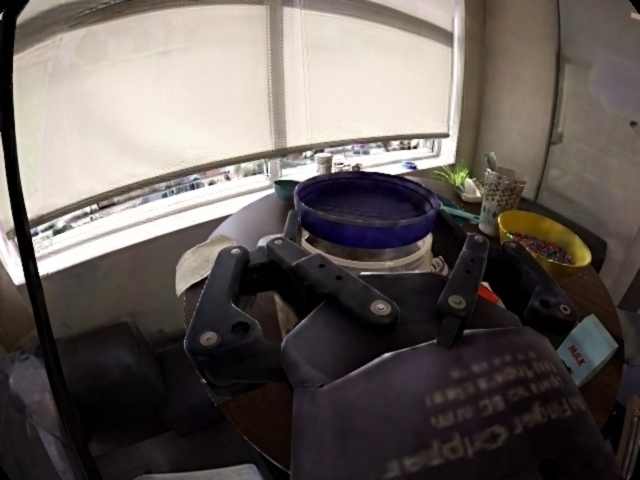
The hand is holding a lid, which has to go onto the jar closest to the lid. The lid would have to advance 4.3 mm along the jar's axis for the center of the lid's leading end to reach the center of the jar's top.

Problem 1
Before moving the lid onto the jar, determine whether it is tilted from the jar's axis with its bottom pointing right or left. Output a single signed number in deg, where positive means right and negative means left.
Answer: 0.2

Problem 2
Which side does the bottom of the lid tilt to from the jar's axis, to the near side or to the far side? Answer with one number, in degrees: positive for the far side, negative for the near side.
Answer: -1.1

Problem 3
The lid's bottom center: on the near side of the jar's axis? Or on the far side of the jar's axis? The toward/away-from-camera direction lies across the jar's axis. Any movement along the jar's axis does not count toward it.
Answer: Far side

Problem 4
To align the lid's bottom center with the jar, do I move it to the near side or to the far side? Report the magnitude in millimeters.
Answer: 5 mm to the near side

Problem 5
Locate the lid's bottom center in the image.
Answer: (365, 213)

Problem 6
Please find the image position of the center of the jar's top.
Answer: (364, 223)

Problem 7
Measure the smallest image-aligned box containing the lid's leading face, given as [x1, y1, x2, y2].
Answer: [296, 190, 432, 250]

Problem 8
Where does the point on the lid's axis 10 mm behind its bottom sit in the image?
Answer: (366, 199)

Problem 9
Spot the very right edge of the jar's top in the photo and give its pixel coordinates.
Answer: (432, 229)

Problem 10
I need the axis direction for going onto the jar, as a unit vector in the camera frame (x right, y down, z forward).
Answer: [0.01, 0.85, 0.52]

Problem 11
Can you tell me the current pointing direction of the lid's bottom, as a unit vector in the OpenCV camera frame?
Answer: [0.01, 0.86, 0.50]

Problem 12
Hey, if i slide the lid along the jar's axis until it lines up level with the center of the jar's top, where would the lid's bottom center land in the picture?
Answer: (364, 219)

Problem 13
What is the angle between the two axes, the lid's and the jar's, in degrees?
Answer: 1.1
